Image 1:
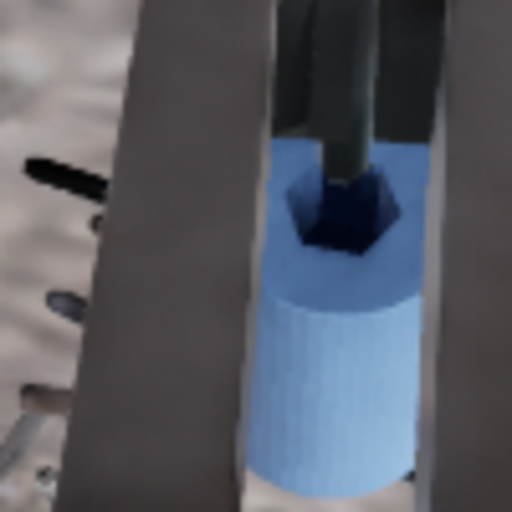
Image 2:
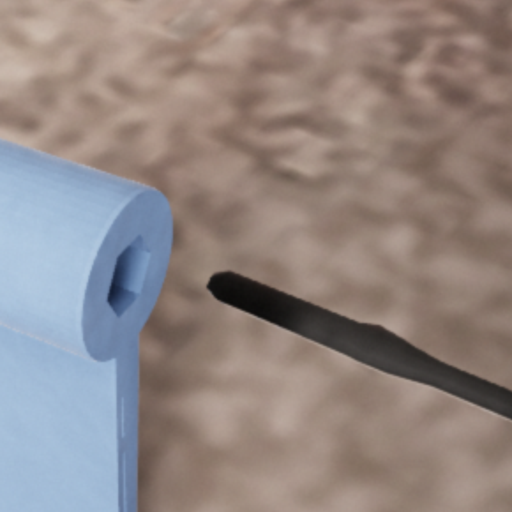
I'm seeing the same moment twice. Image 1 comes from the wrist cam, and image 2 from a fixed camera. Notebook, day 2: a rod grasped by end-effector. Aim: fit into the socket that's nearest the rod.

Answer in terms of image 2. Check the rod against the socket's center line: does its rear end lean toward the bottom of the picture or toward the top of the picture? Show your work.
Leading end at [211, 281]
20 mm back along its center line: [389, 355]
If it were straight, that would be at [390, 343]
The difference has a component of 11.5 px toward the bottom of the picture
At about 9.99 px/mm, that's 11.5 / 9.99 = 1.2 mm
Its rear end leans asin(1.2 / 20) = 3° that way, so its leading end points toward the top of the picture
=> down
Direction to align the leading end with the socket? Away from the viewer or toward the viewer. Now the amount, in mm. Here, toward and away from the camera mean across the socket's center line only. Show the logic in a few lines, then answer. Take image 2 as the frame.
Image 2: leading end at [211, 281], socket at [129, 276]
Image 1: leading end at [341, 175], socket at [342, 204]
Let g be the gap along the axis, d the offset away from image 2's camera, and s the offset downward in image 2
s ≈ -2.5 mm
In image 2 it looks 8.4 mm out along the axis: 0.92 g + 0.4 d = 8.4
In image 1 it looks -0.2 mm across the axis (right is positive): -0.65 d + 0.76 s = -0.2
Solving: g = 10.3 mm, d = -2.6 mm
=> away, 2.6 mm
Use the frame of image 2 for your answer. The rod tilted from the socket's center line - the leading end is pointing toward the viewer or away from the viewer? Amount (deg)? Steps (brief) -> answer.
Leading end at [211, 281]
20 mm back along its center line: [389, 355]
If it were straight, that would be at [390, 343]
The difference has a component of 3.1 px away from the viewer
At about 2.34 px/mm, that's 3.1 / 2.34 = 1.3 mm
Its rear end leans asin(1.3 / 20) = 4° that way, so its leading end points toward the viewer
=> toward, 4°
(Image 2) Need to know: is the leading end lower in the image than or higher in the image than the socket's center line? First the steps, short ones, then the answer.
Leading end at [211, 281], socket at [129, 276]
Gap along the axis ≈ 10.3 mm
Pushed straight in, it lands at [127, 251]
Its miss has a component of 22.6 px toward the top of the picture
Scale that way ≈ 9.05 px/mm
Offset = 22.6 / 9.05 = 2.5 mm
=> higher
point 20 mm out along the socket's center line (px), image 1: [352, 68]
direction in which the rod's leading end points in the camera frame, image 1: [0.00, 0.65, 0.76]
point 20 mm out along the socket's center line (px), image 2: [294, 335]
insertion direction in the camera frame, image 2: [-0.84, -0.27, 0.48]
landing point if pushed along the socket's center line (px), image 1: [336, 242]
